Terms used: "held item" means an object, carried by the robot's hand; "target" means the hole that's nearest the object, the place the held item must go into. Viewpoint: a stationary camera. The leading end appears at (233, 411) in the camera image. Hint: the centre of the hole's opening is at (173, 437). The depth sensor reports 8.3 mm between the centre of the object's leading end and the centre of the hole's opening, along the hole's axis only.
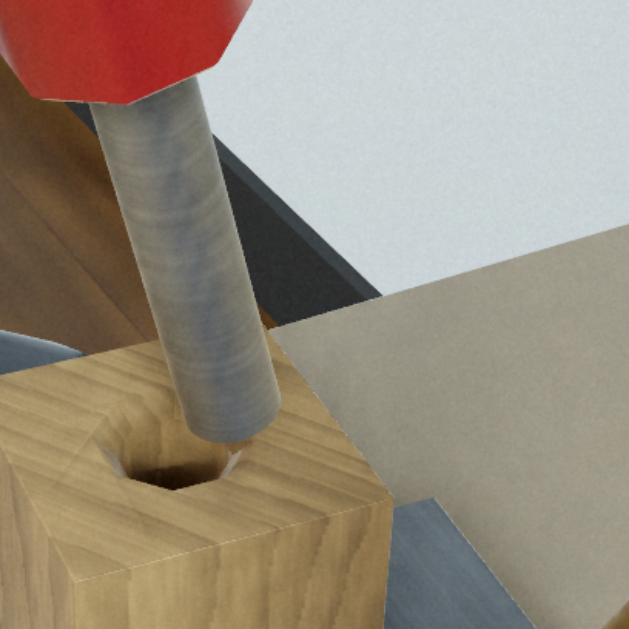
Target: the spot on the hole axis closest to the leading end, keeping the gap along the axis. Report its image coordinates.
(174, 363)

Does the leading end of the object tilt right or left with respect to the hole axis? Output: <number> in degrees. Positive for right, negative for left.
12.9

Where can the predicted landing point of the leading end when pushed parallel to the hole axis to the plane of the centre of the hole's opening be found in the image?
(231, 487)

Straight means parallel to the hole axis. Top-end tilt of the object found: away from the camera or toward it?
The top end is tilted 7.5° toward the camera.

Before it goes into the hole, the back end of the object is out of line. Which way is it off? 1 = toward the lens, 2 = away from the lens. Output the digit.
1

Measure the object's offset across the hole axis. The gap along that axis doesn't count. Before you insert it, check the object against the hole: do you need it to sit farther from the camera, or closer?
Farther

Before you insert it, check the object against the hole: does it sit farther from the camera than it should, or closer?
Closer

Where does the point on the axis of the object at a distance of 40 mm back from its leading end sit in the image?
(127, 36)

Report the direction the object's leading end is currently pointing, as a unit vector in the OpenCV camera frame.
[0.19, 0.76, 0.62]

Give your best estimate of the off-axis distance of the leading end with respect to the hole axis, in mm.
9 mm
